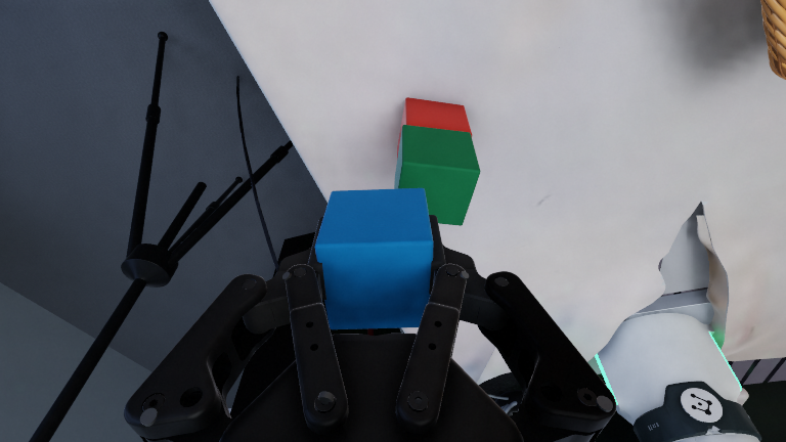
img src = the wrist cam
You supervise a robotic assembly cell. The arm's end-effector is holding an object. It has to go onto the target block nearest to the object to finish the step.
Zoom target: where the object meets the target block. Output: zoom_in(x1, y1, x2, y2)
zoom_in(270, 80, 600, 410)
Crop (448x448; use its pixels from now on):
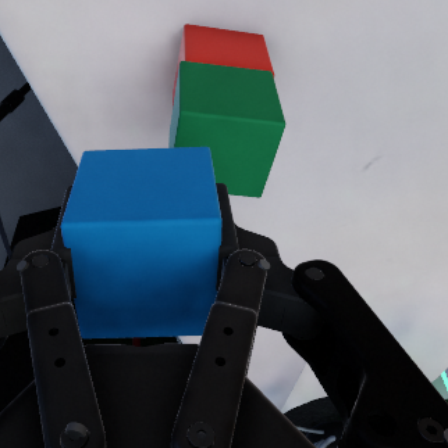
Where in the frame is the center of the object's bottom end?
(149, 202)
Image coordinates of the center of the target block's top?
(224, 159)
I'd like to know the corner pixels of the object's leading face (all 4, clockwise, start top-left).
(82, 149), (210, 145), (209, 248), (97, 252)
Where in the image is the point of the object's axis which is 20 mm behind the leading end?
(148, 231)
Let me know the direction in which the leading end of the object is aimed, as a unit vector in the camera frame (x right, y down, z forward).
[0.00, -0.53, 0.85]
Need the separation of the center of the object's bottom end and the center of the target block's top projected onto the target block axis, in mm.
44.9
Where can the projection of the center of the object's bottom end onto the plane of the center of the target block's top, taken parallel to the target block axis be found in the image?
(152, 136)
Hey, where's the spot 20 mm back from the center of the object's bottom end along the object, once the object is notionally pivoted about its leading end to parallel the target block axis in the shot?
(148, 238)
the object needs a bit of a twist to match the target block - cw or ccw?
cw
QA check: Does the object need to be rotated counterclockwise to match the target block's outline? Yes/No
No
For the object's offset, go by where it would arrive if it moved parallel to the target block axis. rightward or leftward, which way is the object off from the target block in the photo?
leftward
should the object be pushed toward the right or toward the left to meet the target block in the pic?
toward the right
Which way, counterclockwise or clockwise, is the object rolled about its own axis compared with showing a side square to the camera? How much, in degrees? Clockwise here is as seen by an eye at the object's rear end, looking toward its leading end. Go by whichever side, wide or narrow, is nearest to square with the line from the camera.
6° counterclockwise
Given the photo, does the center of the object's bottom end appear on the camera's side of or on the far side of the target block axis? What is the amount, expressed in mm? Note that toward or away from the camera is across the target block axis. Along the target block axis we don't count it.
15.9 mm to the camera's side
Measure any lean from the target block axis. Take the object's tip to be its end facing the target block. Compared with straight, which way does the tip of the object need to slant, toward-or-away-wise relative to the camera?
Toward the camera
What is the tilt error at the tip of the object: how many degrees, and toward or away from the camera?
11° away from the camera
